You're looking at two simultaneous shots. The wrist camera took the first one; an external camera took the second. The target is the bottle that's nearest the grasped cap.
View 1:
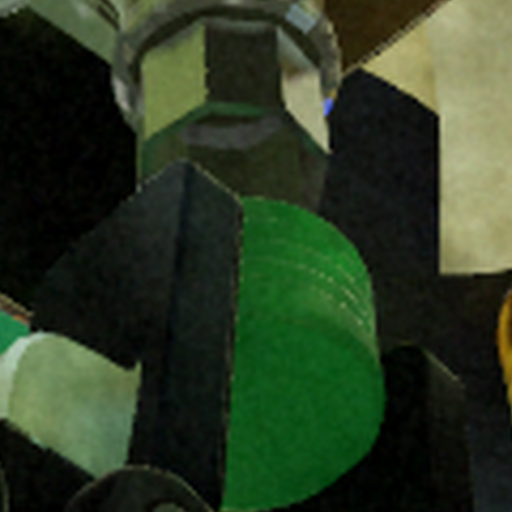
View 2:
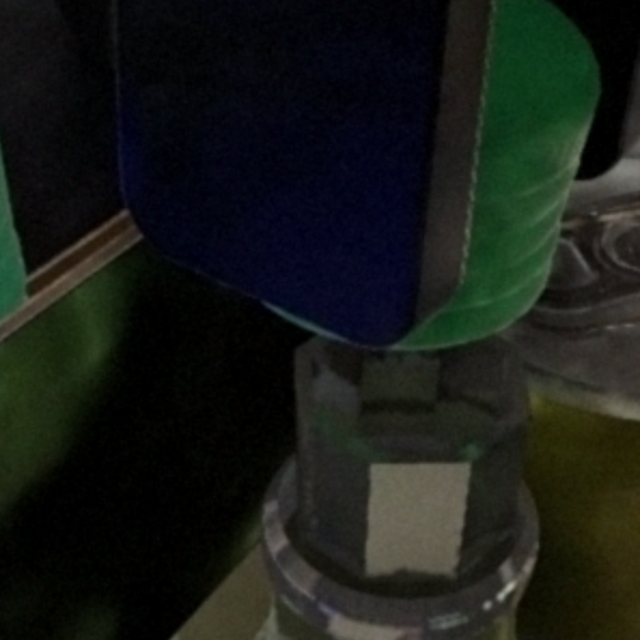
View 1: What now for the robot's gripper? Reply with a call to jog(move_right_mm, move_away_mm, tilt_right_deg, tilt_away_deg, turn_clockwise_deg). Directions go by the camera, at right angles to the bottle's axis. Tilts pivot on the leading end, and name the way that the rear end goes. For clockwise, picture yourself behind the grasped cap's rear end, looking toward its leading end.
jog(0.2, -3.7, 0, 8, 0)
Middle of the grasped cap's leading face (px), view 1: (238, 295)
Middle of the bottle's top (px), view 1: (232, 176)
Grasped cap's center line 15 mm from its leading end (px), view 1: (245, 396)
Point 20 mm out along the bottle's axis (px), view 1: (241, 316)
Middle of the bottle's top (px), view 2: (411, 381)
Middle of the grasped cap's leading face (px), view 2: (374, 252)
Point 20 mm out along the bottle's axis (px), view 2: (428, 175)
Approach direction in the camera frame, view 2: [-0.05, 0.63, 0.77]
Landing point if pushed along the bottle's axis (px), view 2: (367, 385)
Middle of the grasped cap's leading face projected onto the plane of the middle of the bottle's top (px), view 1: (232, 203)
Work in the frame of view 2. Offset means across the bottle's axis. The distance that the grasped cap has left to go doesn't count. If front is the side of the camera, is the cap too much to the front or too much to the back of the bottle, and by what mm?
Too much to the front, 0.9 mm.
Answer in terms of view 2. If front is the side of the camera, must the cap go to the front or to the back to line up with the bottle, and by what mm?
To the back, 0.9 mm.
